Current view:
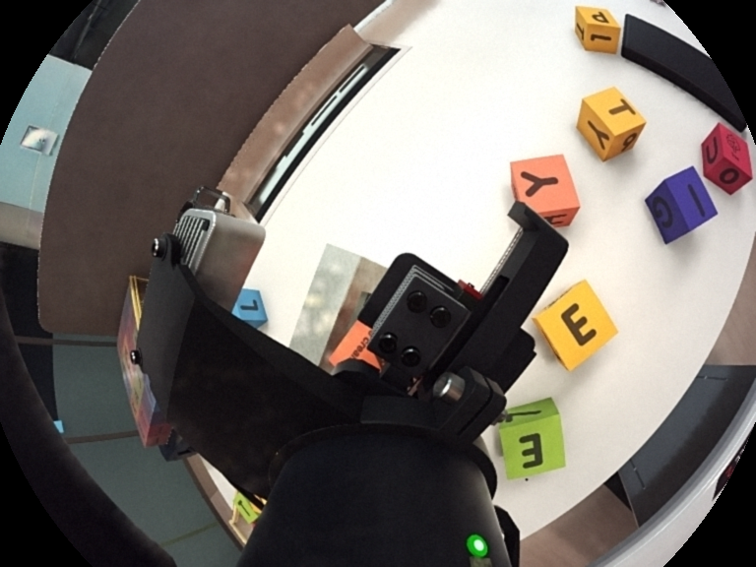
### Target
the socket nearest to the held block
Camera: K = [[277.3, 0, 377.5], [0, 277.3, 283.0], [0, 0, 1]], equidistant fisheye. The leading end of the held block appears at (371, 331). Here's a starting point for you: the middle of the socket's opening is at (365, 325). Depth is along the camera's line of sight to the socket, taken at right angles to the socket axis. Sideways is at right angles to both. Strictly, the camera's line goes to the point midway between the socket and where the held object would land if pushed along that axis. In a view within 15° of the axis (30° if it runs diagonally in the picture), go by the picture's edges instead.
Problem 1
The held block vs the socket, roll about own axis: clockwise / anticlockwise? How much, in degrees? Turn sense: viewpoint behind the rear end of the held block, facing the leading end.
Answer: clockwise, 5 deg

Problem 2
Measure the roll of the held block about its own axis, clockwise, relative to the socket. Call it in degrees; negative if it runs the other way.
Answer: 5

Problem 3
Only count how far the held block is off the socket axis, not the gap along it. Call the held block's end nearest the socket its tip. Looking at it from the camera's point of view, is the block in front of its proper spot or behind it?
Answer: front

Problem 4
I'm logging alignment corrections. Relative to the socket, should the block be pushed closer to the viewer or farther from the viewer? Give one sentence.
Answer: It should be pushed farther from the viewer.

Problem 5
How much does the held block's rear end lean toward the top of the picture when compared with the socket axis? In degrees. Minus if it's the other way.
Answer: -14

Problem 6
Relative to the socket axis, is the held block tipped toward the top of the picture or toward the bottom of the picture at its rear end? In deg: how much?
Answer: down, 14 deg

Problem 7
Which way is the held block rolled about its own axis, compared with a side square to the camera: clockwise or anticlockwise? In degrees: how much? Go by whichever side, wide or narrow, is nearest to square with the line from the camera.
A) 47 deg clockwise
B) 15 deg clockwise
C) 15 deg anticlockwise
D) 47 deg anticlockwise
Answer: C

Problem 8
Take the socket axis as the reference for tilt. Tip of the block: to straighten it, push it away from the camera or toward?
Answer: Toward
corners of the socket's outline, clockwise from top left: (361, 291), (391, 297), (369, 352), (335, 358)
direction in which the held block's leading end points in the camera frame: [-0.67, -0.54, 0.51]
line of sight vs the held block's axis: 65 deg
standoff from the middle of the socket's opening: 15.6 mm
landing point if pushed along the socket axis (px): (352, 322)
